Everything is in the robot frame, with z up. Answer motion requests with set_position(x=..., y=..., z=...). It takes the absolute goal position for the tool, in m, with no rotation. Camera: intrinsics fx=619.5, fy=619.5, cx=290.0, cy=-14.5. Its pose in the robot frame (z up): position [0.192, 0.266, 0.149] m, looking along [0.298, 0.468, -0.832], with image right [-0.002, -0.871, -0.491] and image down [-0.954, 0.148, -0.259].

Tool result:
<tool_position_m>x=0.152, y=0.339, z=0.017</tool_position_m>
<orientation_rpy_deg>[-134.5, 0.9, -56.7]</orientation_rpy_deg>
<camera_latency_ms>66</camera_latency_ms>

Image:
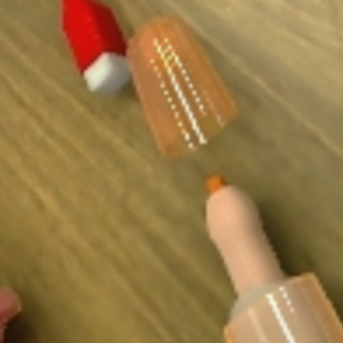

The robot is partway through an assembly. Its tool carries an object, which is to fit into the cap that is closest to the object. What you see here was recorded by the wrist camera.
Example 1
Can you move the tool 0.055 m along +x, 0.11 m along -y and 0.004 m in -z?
set_position(x=0.207, y=0.229, z=0.013)
